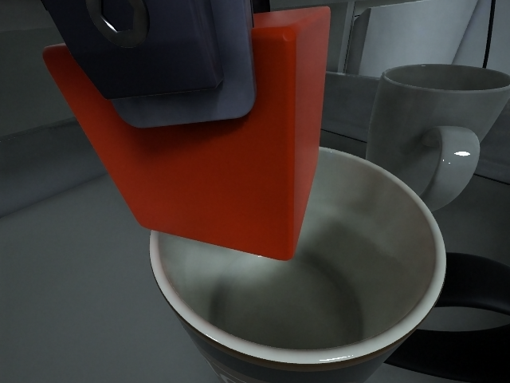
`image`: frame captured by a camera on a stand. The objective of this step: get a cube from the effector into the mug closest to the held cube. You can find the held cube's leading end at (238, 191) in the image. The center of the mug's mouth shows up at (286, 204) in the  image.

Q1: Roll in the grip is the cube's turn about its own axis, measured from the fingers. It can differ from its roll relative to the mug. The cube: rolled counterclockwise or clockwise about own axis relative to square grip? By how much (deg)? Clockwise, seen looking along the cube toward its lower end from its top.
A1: 14° clockwise

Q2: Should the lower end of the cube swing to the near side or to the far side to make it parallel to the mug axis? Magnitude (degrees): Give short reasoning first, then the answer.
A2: Lower end at (238, 191)
20 mm back along its center line: (229, 141)
If it were straight, that would be at (232, 141)
The difference has a component of 0.2 px to the near side
At about 1.51 px/mm, that's 0.2 / 1.51 = 0.1 mm
Its top leans asin(0.1 / 20) = 0° that way
So: 0°

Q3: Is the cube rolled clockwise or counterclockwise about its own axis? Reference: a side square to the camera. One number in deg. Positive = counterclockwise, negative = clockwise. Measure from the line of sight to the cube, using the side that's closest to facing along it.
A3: -29

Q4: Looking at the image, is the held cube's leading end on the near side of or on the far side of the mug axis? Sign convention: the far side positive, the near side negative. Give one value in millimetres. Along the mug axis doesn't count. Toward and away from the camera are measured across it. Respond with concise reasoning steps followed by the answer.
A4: Lower end at (238, 191), mug at (286, 204)
Gap along the axis ≈ 1.7 mm
Pushed straight in, it lands at (239, 195)
Its miss has a component of 11.7 px to the far side
Scale that way ≈ 1.86 px/mm
Offset = 11.7 / 1.86 = 6.3 mm
So: 6.3

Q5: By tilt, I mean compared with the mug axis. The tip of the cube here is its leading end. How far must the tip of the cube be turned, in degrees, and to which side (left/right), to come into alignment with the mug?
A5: 2 degrees, left

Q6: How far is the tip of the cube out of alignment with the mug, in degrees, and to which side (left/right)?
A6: 2 degrees, right

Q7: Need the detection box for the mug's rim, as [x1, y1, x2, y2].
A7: [157, 146, 433, 348]

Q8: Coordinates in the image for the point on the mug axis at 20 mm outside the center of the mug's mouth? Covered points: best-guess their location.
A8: (288, 153)

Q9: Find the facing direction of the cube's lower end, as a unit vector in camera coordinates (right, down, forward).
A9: [0.10, 0.77, 0.63]
